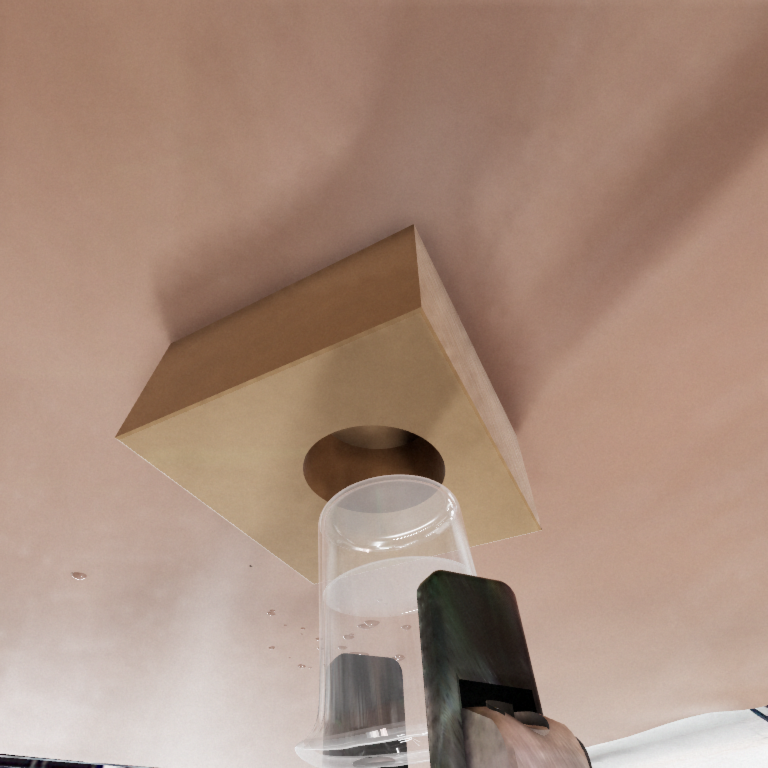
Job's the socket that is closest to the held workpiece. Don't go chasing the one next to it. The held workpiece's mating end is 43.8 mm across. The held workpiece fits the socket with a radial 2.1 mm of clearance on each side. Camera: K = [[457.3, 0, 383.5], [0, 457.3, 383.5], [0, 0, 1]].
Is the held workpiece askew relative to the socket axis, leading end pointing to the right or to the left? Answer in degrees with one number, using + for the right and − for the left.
-6.8

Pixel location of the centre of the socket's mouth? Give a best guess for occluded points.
(374, 473)

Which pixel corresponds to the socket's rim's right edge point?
(445, 475)

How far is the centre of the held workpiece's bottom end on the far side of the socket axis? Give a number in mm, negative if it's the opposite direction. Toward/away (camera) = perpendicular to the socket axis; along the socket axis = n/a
-0.9

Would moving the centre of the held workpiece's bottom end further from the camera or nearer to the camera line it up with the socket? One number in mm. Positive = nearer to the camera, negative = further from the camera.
-0.9

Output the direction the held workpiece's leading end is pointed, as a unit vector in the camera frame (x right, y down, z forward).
[-0.11, -0.71, 0.70]

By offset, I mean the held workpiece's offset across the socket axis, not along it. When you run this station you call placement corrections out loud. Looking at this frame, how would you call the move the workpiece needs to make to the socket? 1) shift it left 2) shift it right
1

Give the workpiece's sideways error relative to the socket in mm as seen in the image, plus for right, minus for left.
+4.8 mm

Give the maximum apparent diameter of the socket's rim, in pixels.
142 px

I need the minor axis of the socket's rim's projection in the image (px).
88 px

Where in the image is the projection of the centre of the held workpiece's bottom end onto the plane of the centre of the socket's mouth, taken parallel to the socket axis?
(388, 472)

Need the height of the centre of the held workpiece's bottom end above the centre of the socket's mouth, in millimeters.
13.6 mm

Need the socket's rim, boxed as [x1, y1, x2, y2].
[303, 425, 444, 513]

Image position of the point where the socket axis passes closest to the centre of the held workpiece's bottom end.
(373, 508)

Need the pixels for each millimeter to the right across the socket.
3.0

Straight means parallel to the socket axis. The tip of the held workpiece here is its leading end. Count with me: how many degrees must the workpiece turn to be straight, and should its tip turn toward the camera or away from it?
3.3 degrees, away from the camera.

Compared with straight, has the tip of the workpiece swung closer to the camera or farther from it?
closer
